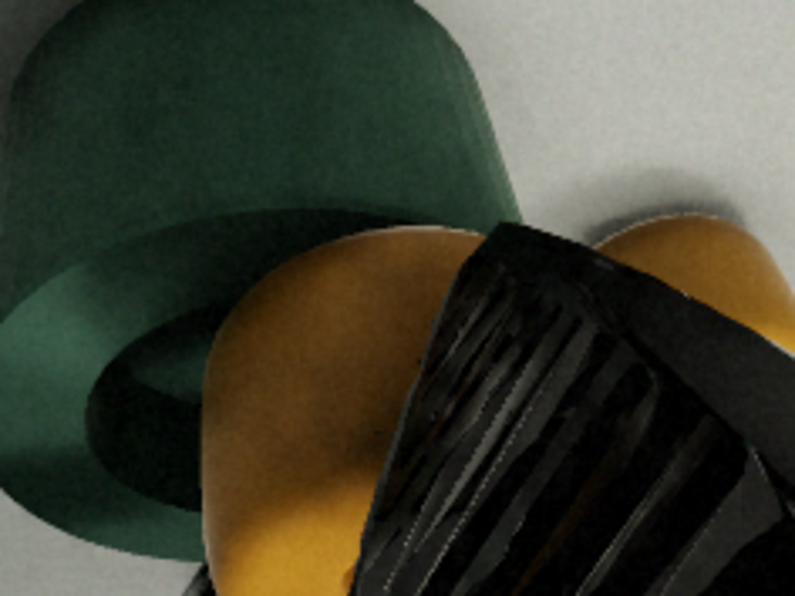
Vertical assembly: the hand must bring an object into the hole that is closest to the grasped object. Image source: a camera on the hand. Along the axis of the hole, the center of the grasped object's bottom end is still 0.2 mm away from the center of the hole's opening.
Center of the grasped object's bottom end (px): [393, 342]
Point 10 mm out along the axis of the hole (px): [290, 530]
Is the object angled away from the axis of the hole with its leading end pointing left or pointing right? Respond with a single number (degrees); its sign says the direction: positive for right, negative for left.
1
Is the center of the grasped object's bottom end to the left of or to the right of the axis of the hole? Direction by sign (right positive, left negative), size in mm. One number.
9
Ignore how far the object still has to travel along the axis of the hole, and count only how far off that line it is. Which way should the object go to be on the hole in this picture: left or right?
left
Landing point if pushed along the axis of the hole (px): [393, 339]
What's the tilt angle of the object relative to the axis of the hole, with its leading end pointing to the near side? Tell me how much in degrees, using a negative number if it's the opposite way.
1
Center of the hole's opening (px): [280, 416]
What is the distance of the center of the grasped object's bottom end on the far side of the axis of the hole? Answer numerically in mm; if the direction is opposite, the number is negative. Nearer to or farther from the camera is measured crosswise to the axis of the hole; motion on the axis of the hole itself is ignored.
-7
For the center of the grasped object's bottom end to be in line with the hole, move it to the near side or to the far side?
Far side
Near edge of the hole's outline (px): [254, 294]
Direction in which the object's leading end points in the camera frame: [-0.18, -0.72, 0.67]
